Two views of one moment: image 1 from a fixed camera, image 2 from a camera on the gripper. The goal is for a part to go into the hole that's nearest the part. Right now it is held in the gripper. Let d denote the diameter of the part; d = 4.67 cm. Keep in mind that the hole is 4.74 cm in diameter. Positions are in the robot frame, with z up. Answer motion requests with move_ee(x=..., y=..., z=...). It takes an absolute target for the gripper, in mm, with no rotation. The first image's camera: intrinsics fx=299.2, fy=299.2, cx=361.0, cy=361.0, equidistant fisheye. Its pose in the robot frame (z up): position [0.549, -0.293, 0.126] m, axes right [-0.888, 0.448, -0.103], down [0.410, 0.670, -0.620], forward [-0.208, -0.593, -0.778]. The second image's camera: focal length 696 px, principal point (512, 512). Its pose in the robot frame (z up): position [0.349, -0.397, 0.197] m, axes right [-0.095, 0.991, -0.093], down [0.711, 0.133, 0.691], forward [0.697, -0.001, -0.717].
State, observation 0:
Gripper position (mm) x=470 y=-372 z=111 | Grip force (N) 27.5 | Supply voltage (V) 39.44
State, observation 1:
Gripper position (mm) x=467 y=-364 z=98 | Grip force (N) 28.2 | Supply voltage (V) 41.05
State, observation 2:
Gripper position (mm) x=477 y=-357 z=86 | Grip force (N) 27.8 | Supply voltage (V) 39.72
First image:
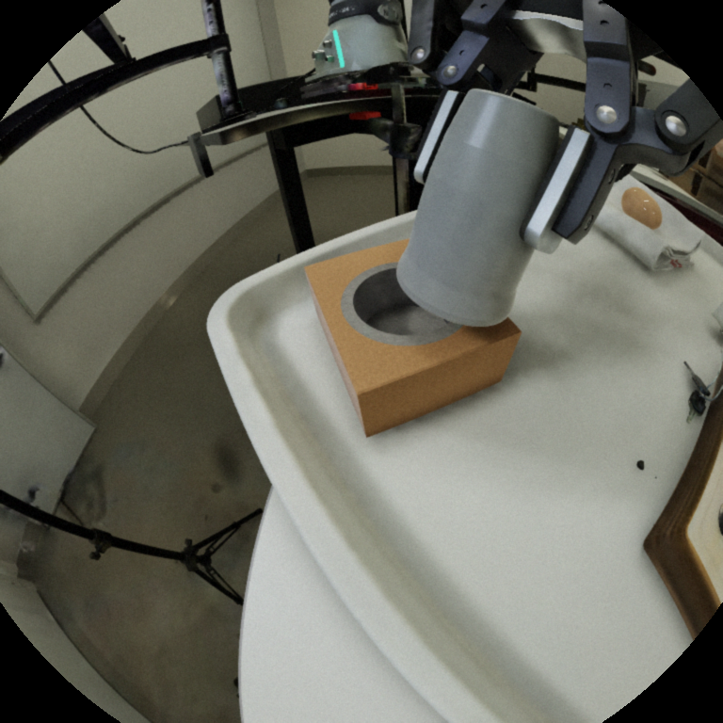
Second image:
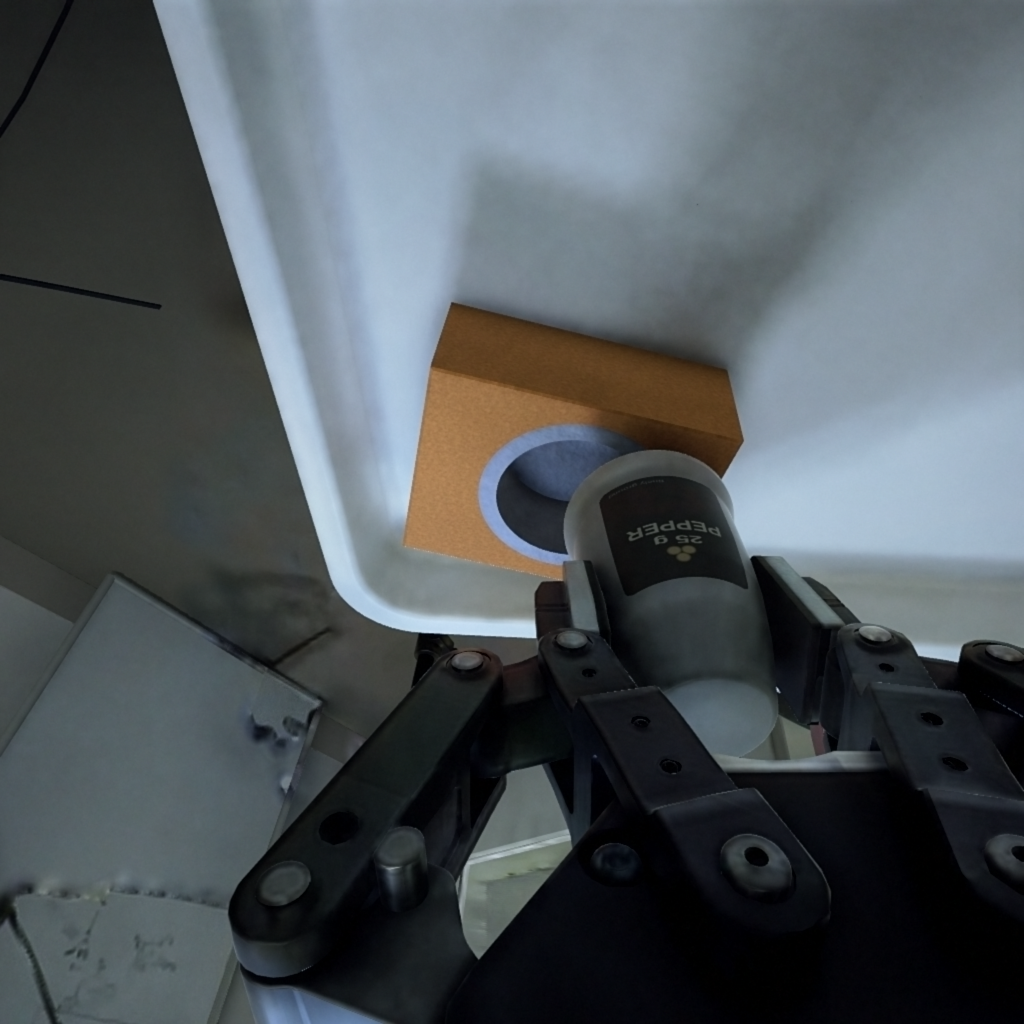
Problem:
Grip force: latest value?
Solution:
27.8 N

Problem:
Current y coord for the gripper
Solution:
-357 mm

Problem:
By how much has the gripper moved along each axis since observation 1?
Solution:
x=10 y=7 z=-12

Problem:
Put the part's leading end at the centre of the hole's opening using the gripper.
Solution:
move_ee(x=487, y=-377, z=71)
